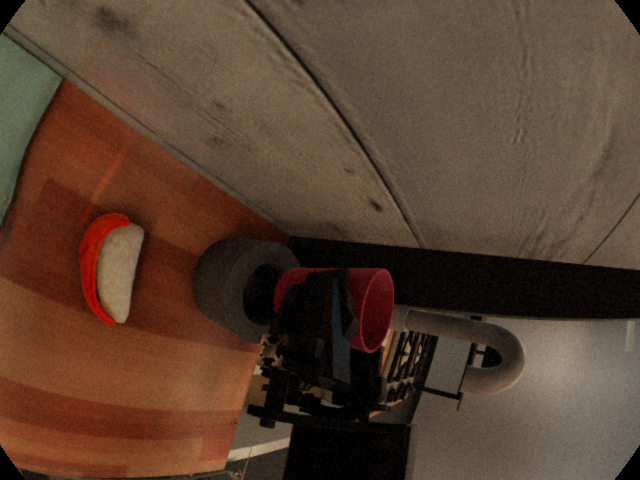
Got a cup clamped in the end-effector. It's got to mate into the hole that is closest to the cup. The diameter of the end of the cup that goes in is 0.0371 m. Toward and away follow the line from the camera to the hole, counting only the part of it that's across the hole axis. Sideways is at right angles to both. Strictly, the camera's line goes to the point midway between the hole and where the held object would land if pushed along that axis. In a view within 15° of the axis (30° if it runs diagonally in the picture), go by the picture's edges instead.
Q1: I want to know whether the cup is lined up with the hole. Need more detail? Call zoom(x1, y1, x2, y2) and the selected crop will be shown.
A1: zoom(220, 190, 420, 390)
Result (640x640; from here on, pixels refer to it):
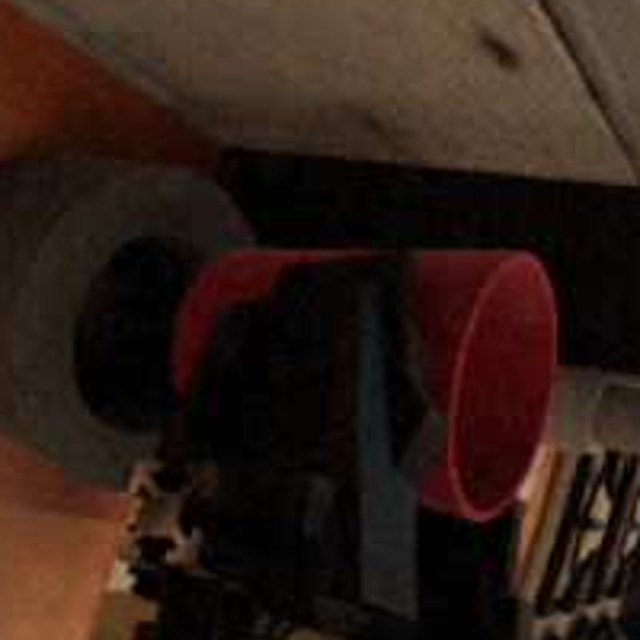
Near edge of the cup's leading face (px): [171, 319]
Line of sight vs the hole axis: 44°
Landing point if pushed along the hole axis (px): [166, 318]

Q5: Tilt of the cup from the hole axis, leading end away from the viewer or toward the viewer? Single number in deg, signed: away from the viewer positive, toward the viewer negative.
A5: -1
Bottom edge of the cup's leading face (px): [211, 428]
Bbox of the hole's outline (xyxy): [72, 232, 228, 434]
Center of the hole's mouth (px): [156, 335]
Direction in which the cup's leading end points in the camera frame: [-0.82, -0.02, 0.58]
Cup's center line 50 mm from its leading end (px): [483, 383]
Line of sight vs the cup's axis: 50°
